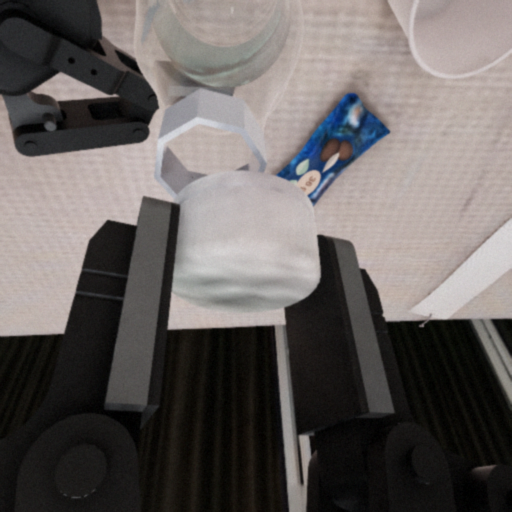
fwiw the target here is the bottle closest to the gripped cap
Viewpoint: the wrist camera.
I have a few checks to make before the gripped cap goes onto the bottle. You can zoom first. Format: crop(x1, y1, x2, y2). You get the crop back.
crop(110, 0, 410, 300)
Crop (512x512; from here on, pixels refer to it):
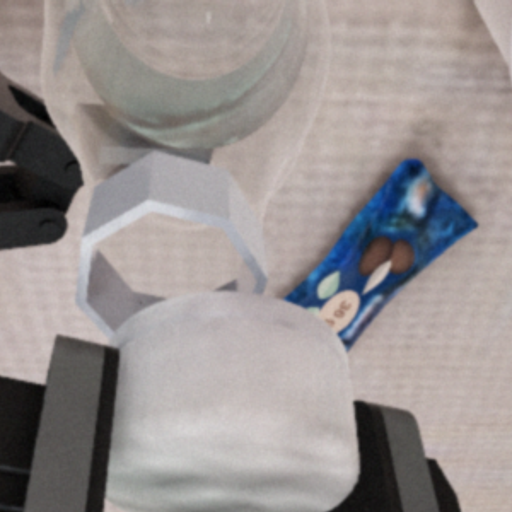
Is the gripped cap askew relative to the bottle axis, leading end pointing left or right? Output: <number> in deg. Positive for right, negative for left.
1
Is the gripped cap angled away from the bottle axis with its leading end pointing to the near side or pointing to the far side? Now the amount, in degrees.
Near side, 13°
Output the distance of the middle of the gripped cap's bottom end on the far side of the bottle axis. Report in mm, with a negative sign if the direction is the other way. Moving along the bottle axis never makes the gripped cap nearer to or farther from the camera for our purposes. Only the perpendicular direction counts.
5.1
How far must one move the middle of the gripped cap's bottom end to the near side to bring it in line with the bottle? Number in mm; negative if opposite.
5.1
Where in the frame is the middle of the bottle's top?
(170, 290)
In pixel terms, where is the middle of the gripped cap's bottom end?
(226, 372)
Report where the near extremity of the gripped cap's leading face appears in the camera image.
(233, 289)
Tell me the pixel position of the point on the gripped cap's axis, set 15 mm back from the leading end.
(225, 475)
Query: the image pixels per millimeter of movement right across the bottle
7.5
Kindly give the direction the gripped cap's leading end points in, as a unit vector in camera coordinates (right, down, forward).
[-0.01, -0.87, 0.49]
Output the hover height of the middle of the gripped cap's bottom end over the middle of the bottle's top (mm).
10.3 mm
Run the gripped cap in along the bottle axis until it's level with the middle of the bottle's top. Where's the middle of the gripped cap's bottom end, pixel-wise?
(225, 323)
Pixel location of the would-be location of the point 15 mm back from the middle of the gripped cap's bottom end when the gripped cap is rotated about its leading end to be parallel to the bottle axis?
(228, 460)
